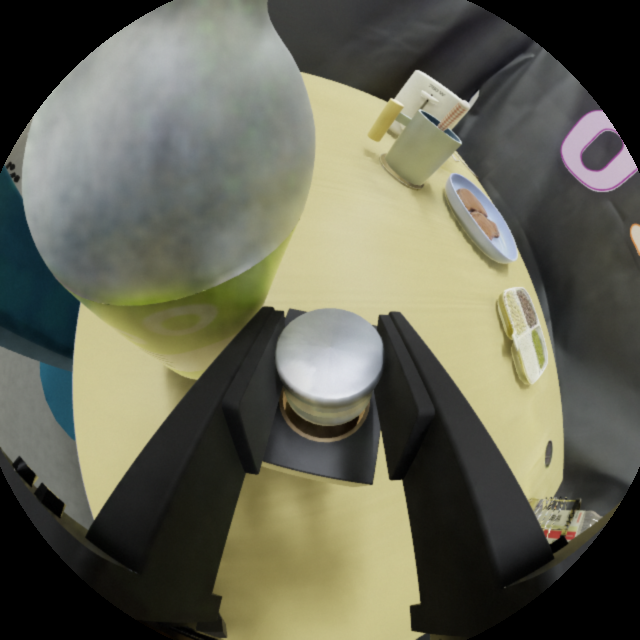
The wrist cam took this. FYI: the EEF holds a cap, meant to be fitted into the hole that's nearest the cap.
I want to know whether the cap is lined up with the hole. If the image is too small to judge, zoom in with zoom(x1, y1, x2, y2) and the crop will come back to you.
zoom(240, 290, 430, 480)
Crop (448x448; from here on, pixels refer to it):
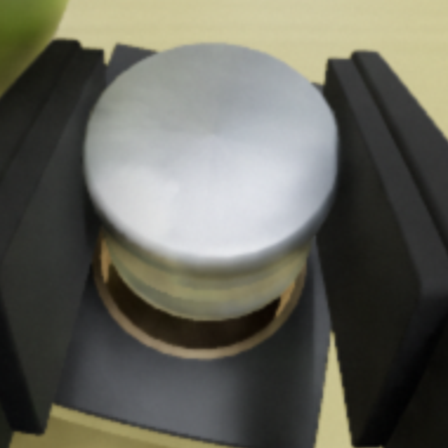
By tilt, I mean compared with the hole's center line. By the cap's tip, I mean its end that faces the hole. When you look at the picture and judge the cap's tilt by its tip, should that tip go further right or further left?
The tip should go further left.
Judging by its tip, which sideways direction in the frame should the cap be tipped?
Left
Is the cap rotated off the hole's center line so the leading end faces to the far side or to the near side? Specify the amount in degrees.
0.9° to the far side
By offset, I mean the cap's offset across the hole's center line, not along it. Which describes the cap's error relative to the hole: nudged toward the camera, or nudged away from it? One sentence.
It's nudged toward the camera.
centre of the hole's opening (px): (200, 254)
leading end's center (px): (208, 223)
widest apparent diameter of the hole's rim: 197 px
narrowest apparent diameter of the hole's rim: 178 px
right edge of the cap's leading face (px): (311, 238)
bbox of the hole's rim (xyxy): [102, 169, 297, 349]
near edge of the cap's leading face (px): (189, 321)
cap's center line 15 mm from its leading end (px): (211, 169)
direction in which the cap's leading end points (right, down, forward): [0.01, 0.64, 0.77]
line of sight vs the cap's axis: 24.8°
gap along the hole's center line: 0.0158 m
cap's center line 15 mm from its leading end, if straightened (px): (219, 169)
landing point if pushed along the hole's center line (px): (200, 263)
